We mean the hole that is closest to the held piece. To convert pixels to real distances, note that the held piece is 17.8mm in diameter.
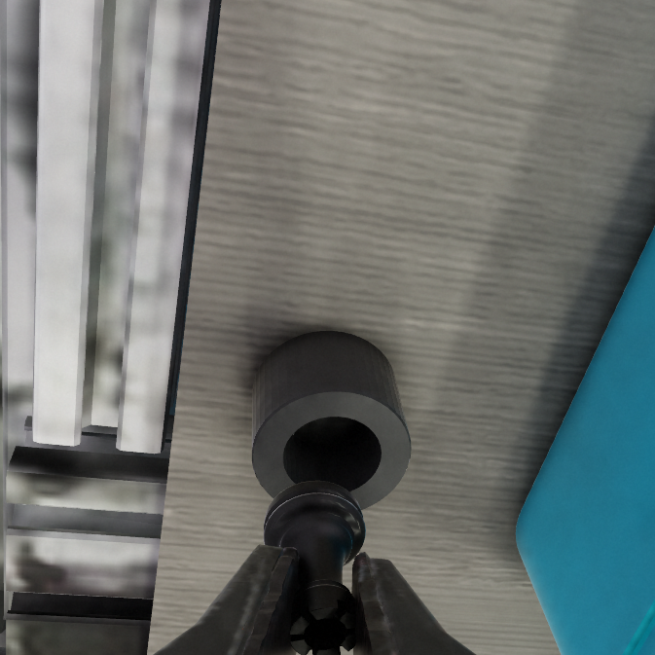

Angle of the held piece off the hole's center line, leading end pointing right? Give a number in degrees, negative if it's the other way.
-1

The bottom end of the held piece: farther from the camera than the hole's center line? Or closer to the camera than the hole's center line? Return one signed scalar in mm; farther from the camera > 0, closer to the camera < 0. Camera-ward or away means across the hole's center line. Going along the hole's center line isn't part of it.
0

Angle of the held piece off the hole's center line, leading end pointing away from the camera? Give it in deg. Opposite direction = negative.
2

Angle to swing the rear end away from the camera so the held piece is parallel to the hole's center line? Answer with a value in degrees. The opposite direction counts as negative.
2

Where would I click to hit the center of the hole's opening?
x=332, y=456

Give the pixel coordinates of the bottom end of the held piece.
x=313, y=517

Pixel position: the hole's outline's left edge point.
x=283, y=462

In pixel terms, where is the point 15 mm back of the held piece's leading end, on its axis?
x=319, y=577

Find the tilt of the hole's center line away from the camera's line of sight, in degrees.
38

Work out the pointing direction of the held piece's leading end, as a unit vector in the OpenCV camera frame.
[-0.12, -0.49, 0.86]

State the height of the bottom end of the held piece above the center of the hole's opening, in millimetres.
17

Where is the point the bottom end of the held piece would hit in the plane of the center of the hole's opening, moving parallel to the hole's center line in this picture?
x=308, y=459
